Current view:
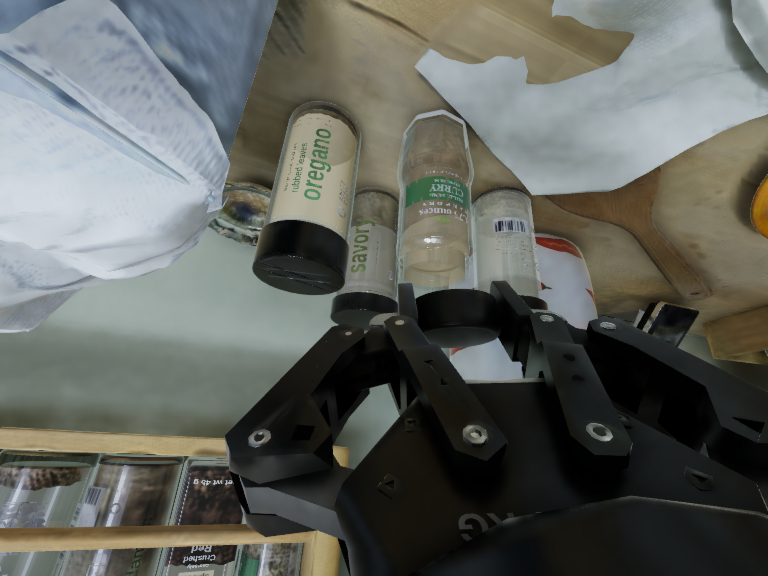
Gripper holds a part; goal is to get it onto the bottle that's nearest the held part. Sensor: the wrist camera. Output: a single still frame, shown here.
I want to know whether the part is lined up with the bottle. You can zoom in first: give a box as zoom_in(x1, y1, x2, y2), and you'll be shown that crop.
zoom_in(350, 200, 550, 400)
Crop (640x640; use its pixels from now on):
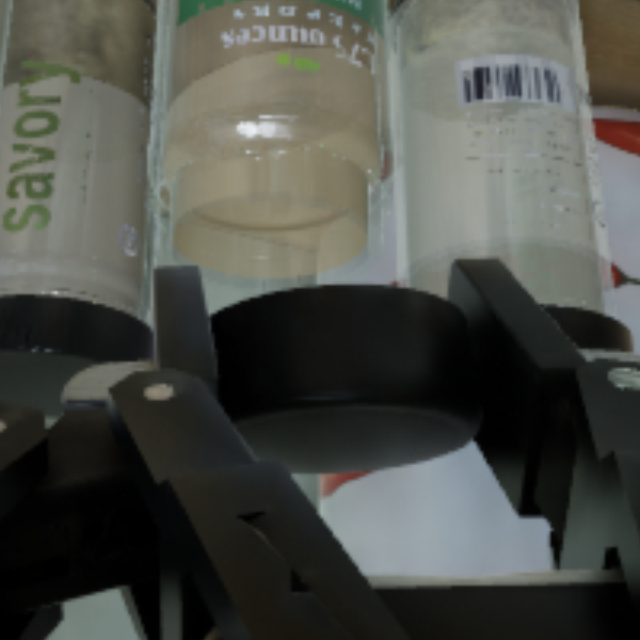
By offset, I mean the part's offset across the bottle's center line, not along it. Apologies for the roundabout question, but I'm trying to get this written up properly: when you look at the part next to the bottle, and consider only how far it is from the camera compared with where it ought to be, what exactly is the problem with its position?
It's too close to the camera
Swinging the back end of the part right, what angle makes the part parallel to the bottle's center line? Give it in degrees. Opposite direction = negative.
-4
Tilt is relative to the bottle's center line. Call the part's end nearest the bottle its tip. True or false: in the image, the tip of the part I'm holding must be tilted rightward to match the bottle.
True
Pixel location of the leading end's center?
[326, 335]
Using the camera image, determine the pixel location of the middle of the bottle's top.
[268, 249]
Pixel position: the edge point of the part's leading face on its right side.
[466, 327]
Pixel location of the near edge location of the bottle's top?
[265, 196]
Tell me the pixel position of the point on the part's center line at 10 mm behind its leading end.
[331, 399]
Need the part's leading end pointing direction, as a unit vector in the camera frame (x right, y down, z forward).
[0.00, -0.92, 0.40]
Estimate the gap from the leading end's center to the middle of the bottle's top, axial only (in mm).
18
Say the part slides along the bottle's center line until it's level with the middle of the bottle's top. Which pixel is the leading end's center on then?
[324, 225]
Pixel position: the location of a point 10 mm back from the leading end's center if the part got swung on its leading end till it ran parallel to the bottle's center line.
[327, 398]
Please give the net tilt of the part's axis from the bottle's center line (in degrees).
4
